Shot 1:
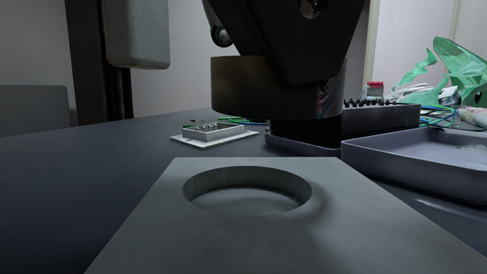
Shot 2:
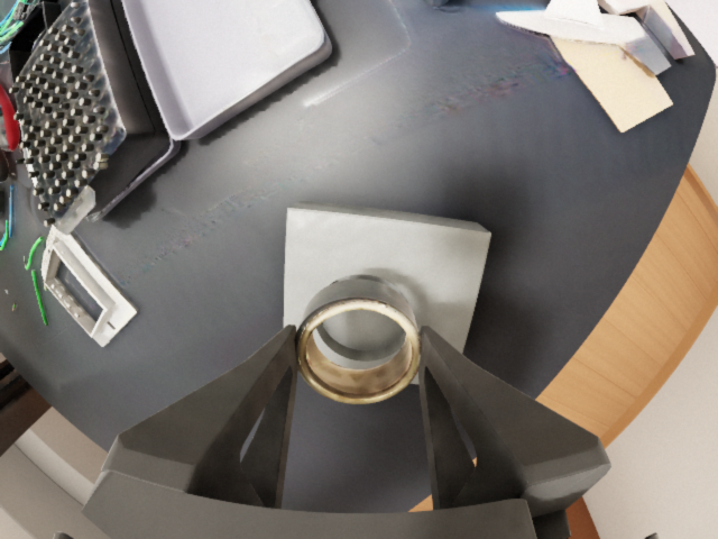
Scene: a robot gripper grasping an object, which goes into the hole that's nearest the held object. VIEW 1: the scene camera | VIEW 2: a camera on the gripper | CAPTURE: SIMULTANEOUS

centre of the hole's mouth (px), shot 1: x=247, y=184
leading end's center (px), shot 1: x=275, y=106
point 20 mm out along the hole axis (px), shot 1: x=248, y=131
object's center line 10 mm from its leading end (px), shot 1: x=276, y=77
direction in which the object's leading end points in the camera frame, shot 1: [-0.01, 0.96, 0.27]
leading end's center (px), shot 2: x=358, y=332
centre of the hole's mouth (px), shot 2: x=362, y=320
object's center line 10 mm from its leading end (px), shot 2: x=358, y=346
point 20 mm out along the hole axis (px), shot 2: x=359, y=342
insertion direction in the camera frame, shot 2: [0.08, -0.32, 0.94]
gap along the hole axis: 28.7 mm
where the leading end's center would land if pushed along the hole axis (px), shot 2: x=363, y=302
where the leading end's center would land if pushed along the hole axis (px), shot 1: x=272, y=184
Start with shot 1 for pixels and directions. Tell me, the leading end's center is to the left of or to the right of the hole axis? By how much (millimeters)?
right, 9.5 mm
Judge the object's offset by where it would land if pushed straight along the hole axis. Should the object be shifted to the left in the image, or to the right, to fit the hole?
It should be shifted to the left.
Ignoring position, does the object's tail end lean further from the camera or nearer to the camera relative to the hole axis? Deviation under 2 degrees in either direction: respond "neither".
nearer
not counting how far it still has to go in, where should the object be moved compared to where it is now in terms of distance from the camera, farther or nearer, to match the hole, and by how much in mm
nearer, 1.9 mm
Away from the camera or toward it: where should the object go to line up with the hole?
Toward it
